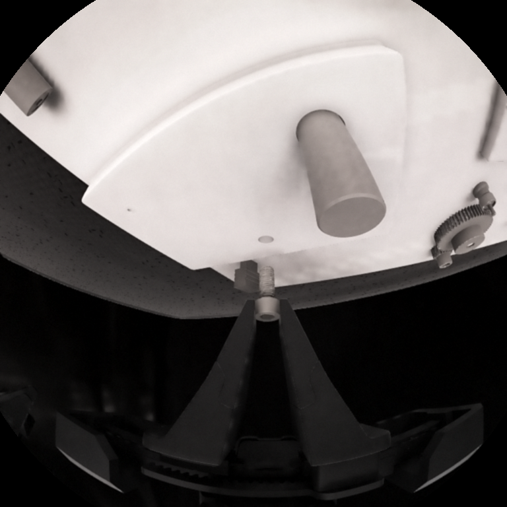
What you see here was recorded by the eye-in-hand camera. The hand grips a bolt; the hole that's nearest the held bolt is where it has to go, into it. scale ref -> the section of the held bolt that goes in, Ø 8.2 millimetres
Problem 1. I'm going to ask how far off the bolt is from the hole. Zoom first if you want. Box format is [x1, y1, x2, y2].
[200, 220, 320, 340]
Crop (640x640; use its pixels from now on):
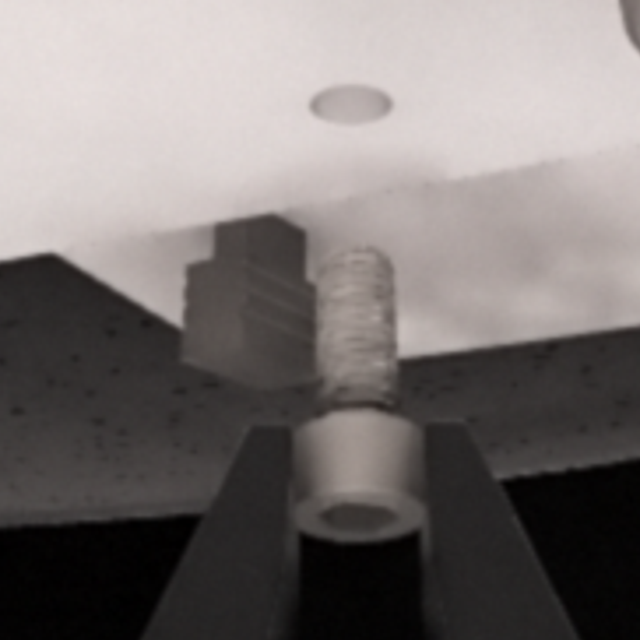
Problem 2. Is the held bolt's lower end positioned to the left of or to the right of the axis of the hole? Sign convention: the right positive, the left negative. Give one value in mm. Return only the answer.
0
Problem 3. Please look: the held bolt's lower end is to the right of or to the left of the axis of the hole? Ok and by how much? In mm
0 mm
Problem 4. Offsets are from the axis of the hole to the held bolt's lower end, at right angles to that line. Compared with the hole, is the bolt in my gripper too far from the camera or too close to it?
It's too far from the camera.
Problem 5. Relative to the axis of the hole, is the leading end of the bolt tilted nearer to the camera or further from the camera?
Further
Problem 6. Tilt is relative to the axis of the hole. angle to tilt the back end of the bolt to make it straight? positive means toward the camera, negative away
-13°
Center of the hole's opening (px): (351, 107)
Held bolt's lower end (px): (355, 266)
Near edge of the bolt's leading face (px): (354, 243)
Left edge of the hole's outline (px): (310, 107)
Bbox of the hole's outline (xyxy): [310, 86, 391, 126]
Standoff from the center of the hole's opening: 18 mm
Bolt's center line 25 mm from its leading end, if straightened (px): (356, 503)
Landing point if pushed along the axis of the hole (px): (353, 117)
